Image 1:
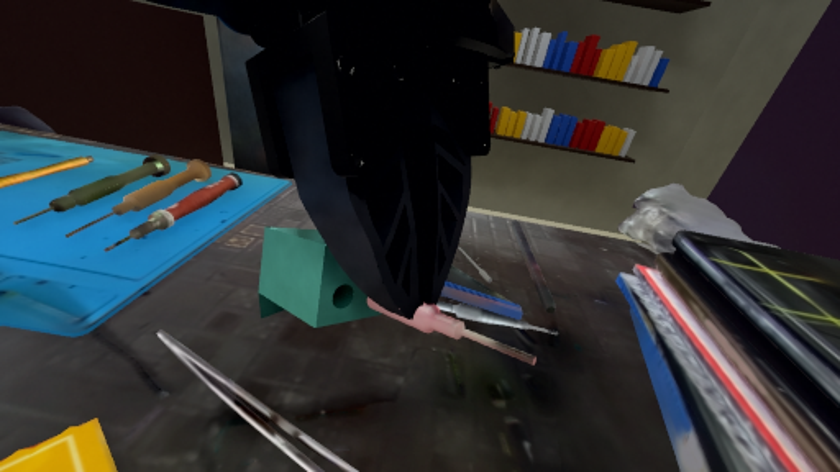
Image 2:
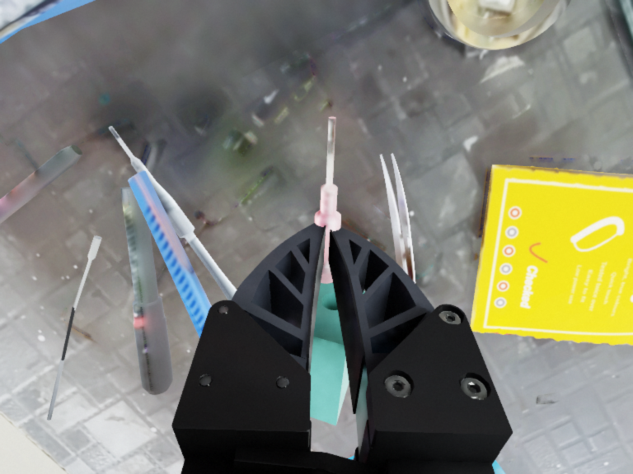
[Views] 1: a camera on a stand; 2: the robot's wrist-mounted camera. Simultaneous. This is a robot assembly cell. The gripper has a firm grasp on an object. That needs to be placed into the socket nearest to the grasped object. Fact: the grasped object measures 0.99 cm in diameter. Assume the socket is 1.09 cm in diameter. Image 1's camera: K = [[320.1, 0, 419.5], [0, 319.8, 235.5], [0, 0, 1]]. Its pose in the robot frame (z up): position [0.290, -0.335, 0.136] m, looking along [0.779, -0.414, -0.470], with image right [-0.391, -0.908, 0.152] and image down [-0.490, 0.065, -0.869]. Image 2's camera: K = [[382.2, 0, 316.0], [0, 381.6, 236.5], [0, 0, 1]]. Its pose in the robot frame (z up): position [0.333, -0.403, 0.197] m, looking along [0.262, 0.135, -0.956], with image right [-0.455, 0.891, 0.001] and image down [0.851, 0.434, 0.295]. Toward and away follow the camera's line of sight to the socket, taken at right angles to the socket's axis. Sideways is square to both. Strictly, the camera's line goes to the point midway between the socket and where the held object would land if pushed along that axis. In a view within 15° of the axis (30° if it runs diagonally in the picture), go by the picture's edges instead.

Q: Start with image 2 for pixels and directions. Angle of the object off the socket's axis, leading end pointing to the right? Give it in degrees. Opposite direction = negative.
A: 1

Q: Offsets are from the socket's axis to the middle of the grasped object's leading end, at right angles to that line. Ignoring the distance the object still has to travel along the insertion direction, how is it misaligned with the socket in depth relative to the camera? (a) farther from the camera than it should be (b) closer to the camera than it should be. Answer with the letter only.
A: b
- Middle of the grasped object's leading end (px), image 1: [376, 296]
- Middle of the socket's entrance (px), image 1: [343, 296]
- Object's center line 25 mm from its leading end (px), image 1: [423, 315]
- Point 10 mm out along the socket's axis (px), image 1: [357, 303]
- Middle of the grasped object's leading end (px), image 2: [325, 275]
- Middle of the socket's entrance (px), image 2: [333, 301]
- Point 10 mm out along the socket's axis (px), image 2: [334, 284]
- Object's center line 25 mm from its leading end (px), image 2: [327, 224]
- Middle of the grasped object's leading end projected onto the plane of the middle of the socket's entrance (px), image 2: [323, 305]
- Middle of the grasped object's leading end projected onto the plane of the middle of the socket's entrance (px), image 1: [351, 286]
